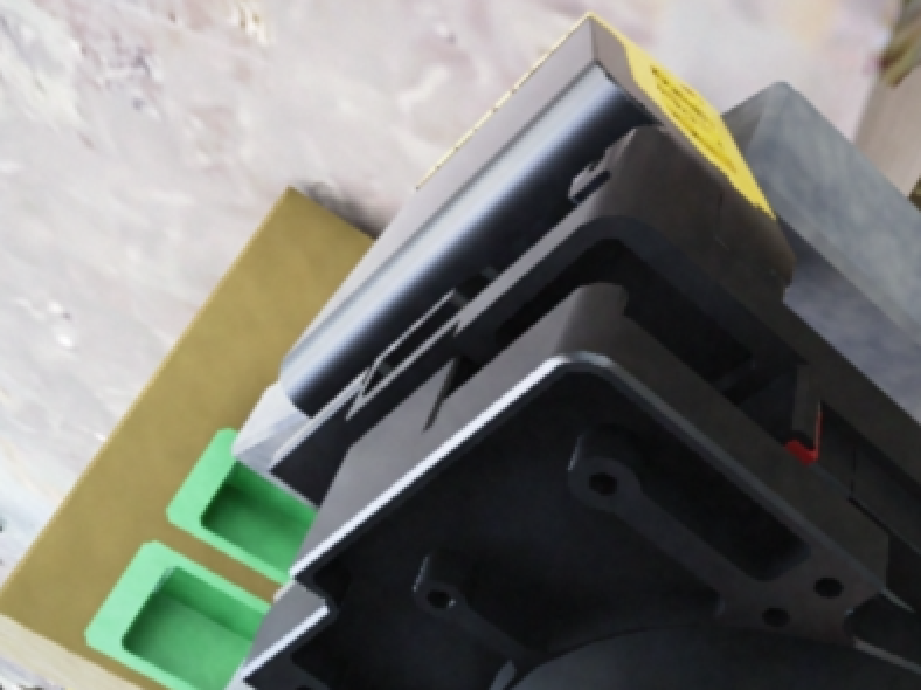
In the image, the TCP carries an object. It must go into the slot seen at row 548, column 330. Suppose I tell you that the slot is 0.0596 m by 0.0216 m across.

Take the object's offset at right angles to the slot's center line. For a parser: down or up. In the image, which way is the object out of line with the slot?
up
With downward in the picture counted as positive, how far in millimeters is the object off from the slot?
-11.9 mm
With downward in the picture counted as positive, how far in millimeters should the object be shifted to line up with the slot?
+11.9 mm
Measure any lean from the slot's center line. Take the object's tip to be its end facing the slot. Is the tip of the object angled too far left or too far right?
Too far left
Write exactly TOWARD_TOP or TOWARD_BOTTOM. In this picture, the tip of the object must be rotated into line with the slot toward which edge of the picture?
TOWARD_BOTTOM
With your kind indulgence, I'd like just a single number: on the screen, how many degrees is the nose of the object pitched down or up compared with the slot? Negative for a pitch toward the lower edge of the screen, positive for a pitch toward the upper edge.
+3°
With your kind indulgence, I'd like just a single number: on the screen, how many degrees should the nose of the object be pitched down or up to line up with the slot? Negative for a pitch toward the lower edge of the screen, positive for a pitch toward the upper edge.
-3°
